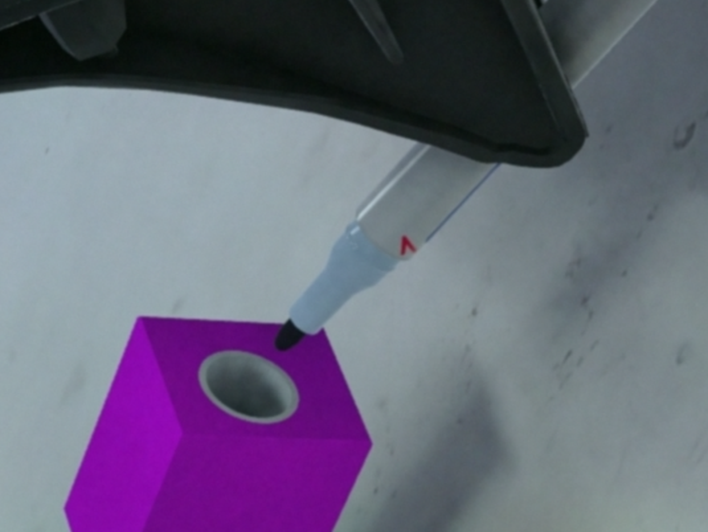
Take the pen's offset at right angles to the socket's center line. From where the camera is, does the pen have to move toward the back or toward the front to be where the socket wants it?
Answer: front

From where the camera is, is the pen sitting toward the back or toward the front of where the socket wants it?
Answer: back

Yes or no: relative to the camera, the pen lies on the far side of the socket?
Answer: Yes

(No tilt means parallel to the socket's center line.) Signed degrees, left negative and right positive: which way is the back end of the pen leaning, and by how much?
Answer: +17°

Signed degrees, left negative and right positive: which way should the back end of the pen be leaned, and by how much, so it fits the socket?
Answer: -17°

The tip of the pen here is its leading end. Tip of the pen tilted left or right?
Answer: Left

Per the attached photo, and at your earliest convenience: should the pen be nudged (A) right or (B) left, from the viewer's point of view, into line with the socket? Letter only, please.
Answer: B

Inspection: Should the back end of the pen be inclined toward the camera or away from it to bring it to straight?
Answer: The back end should be inclined 6° toward the camera.

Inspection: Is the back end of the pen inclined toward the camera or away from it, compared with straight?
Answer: The back end is inclined 6° away from the camera.

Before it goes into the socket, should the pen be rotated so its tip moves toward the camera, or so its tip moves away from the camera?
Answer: It should be rotated so its tip moves away from the camera.
